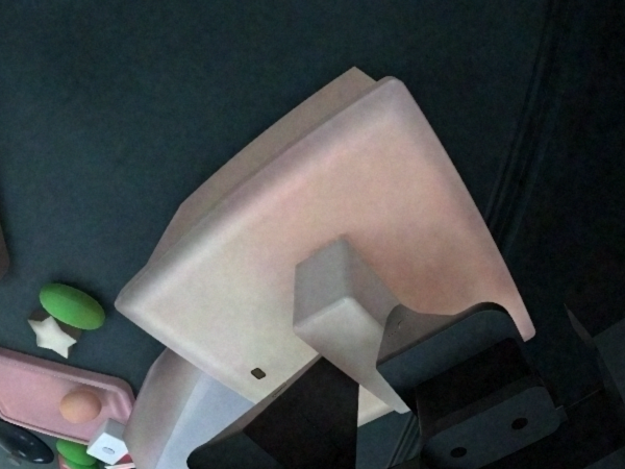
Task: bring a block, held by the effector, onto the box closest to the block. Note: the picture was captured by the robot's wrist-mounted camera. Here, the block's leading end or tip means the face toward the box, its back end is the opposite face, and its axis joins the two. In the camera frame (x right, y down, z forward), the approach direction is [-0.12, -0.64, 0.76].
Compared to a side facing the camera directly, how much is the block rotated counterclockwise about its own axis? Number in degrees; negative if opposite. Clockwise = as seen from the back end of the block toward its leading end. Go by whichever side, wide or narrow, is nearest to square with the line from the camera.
24
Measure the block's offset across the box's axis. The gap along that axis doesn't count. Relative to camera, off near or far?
Near
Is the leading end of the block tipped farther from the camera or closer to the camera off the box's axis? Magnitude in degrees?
2 degrees closer
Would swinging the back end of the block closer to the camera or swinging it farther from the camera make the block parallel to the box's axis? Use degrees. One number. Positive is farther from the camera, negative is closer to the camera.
-2
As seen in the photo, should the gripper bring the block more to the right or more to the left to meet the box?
It should bring it more to the left.
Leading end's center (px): [368, 305]
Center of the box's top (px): [344, 324]
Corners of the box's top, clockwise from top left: [110, 305], [399, 71], [538, 335], [319, 444]
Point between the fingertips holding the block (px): [377, 326]
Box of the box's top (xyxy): [110, 71, 538, 444]
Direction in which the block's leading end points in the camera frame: [-0.13, -0.66, 0.74]
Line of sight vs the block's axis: 43 degrees
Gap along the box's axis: 5.6 mm
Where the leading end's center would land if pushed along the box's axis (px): [366, 297]
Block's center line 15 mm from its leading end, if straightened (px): [374, 330]
